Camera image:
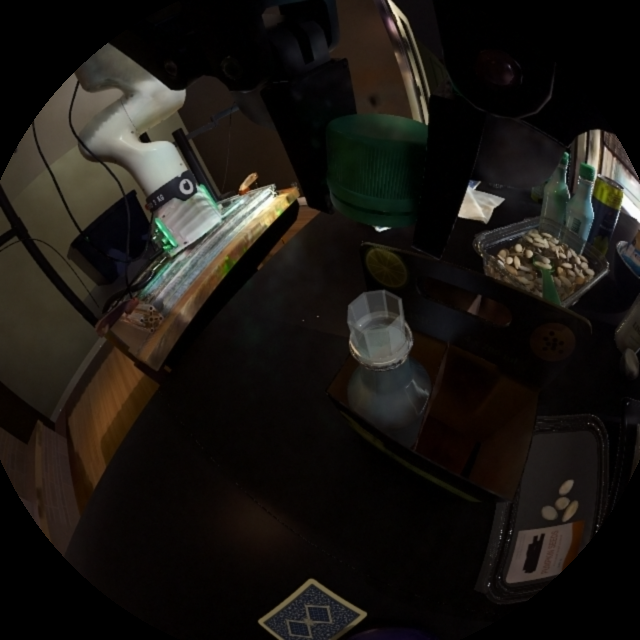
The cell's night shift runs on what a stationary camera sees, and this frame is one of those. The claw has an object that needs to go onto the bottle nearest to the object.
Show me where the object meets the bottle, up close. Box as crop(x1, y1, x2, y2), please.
crop(240, 30, 590, 380)
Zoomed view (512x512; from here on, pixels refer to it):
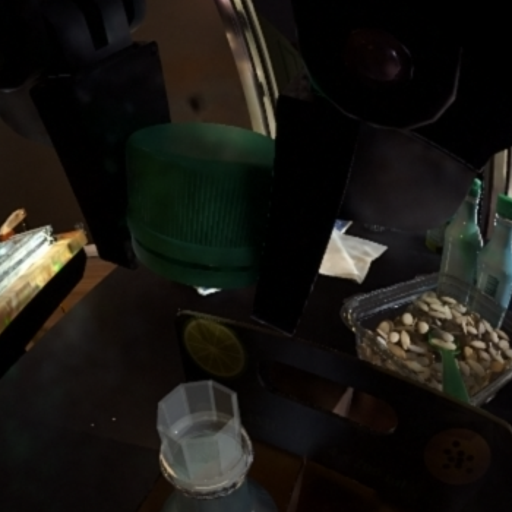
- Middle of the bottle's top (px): (197, 409)
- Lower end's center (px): (206, 244)
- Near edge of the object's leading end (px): (216, 290)
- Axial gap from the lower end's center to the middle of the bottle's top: 39 mm
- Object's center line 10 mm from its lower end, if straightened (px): (193, 189)
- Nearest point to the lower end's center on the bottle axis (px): (160, 256)
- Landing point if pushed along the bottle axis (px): (229, 401)
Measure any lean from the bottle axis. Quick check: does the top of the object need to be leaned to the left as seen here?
Yes.
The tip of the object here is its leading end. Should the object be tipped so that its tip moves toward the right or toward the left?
Its tip should move toward the right.
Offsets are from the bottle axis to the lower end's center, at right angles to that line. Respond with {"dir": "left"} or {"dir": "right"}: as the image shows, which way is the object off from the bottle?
{"dir": "right"}
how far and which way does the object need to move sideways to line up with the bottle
8 mm left
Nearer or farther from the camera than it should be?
farther
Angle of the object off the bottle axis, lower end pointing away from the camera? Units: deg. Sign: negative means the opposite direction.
12.1
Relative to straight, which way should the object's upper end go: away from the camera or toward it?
Its upper end should go away from the camera.
